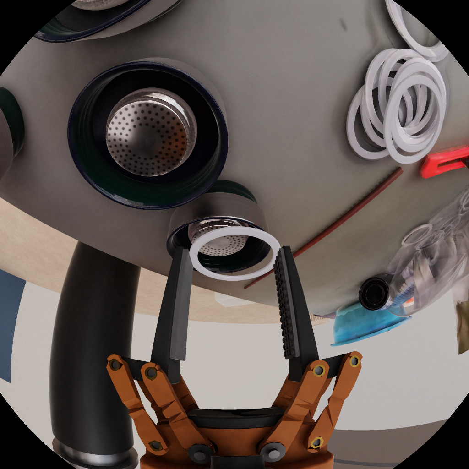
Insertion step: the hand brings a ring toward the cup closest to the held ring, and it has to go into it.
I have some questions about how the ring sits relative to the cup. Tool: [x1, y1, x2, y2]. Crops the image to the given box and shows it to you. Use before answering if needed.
[130, 120, 330, 320]
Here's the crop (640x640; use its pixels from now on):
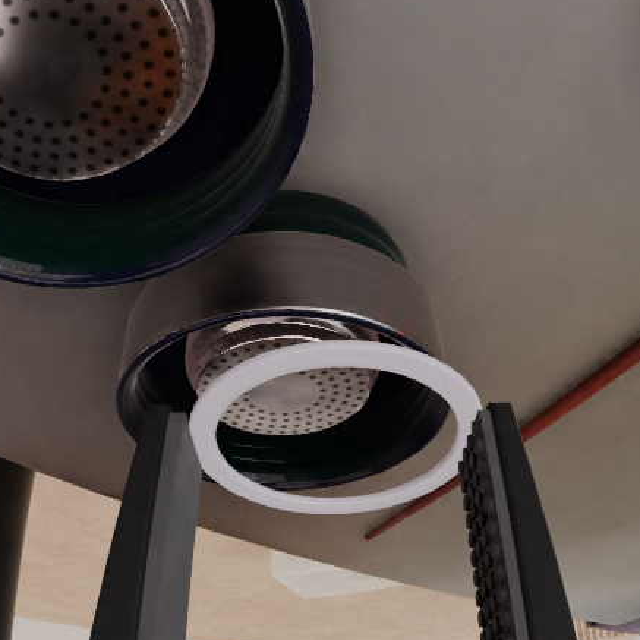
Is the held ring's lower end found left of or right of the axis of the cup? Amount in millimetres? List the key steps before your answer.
Leading end at (336, 439), cup at (283, 422)
Gap along the axis ≈ 4.2 mm
Pushed straight in, it lands at (335, 420)
Its miss has a component of 52.0 px right
Scale that way ≈ 4.94 px/mm
Offset = 52.0 / 4.94 = 10.5 mm
Final answer: right, 10.5 mm
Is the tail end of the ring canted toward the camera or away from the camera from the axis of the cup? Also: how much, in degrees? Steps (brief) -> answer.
Leading end at (336, 439)
10 mm back along its center line: (338, 482)
If it were straight, that would be at (340, 484)
The difference has a component of 1.8 px toward the camera
At about 2.21 px/mm, that's 1.8 / 2.21 = 0.8 mm
Its tail end leans asin(0.8 / 10) = 5° that way, so its leading end points away from the camera
Final answer: toward, 5°
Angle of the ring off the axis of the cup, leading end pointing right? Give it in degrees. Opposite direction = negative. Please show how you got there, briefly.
Leading end at (336, 439)
10 mm back along its center line: (338, 482)
If it were straight, that would be at (340, 484)
The difference has a component of 1.3 px left
At about 5.23 px/mm, that's 1.3 / 5.23 = 0.2 mm
Its tail end leans asin(0.2 / 10) = 1° that way, so its leading end points right
Final answer: +1
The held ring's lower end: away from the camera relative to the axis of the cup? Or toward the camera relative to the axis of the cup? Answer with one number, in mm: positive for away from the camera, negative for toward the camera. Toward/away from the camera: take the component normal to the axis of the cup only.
+0.4
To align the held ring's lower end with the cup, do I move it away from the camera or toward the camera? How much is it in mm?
toward, 0.4 mm
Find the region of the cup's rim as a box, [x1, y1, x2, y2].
[125, 319, 443, 488]
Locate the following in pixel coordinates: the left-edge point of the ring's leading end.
(191, 441)
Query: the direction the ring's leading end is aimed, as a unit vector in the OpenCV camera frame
[-0.03, -0.76, 0.65]
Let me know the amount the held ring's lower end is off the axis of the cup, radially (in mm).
10.5 mm
